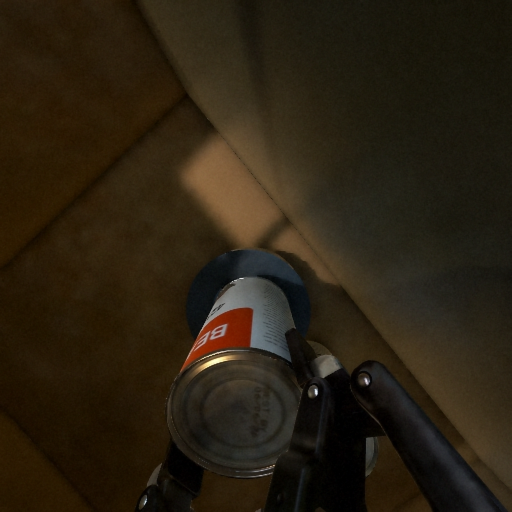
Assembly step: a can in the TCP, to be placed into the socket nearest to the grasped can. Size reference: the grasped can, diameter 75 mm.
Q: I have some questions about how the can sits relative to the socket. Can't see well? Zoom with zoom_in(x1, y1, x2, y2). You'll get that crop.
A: zoom_in(170, 230, 440, 500)
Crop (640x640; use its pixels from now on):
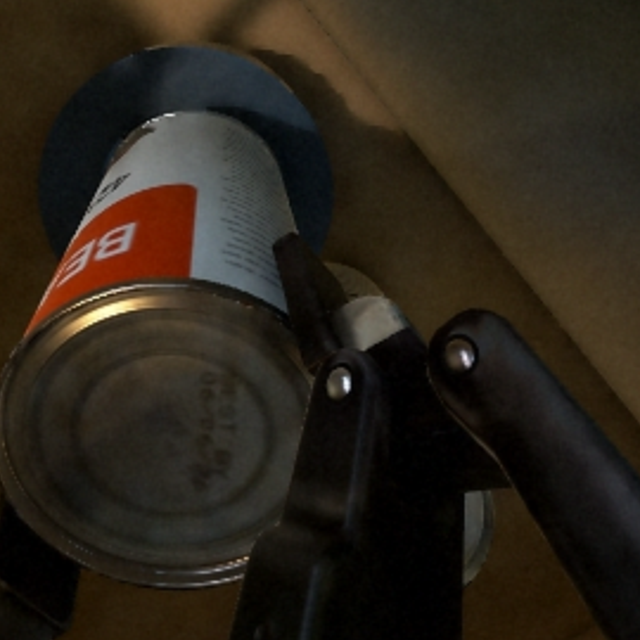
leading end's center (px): (194, 195)
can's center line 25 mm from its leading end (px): (191, 227)
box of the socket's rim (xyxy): [99, 111, 267, 275]
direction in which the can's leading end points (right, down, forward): [0.02, -0.20, 0.98]
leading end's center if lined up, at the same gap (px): (179, 208)
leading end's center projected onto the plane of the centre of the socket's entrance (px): (196, 183)
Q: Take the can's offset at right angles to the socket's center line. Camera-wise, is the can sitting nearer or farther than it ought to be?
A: nearer
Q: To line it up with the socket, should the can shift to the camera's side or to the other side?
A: the other side
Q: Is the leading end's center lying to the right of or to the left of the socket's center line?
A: right
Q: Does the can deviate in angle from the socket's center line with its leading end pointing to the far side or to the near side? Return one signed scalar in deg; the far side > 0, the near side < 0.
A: -5.9
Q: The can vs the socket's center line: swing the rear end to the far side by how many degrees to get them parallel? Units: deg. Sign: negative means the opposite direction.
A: -5.9
